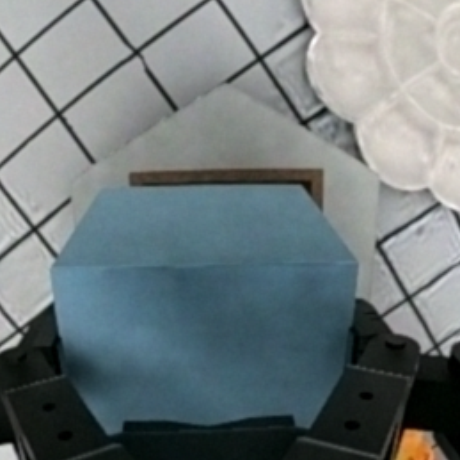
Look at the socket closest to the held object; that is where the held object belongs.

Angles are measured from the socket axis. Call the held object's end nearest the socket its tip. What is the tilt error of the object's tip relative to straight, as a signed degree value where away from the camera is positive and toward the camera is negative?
-4°
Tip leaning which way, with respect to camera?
Toward the camera.
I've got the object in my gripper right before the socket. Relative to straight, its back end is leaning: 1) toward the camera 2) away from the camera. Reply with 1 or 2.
2
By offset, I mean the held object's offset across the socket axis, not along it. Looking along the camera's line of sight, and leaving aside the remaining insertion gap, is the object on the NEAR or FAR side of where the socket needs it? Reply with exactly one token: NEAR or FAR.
NEAR
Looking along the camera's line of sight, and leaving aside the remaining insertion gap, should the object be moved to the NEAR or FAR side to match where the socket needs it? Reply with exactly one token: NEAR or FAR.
FAR
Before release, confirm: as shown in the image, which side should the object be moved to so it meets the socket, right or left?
Right
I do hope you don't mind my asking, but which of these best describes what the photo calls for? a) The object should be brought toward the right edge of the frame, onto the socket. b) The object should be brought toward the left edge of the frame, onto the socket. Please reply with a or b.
a
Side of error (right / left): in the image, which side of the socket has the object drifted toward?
Left
